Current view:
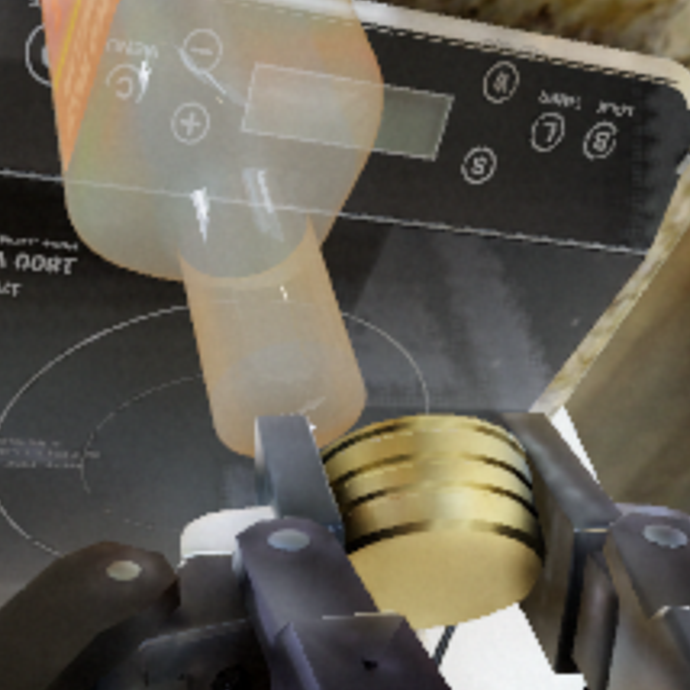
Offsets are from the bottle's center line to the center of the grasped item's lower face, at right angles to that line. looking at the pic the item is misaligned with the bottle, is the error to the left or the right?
to the right

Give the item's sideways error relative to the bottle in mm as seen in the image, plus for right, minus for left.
+14.8 mm

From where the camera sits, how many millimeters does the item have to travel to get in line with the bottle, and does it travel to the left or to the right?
14.8 mm, to the left

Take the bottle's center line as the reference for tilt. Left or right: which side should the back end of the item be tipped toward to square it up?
Right

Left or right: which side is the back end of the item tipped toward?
Left

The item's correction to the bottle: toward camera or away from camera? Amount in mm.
Away from camera, 7.8 mm.

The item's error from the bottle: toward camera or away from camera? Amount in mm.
Toward camera, 7.8 mm.

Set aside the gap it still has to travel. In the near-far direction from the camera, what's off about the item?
It's too near the camera.
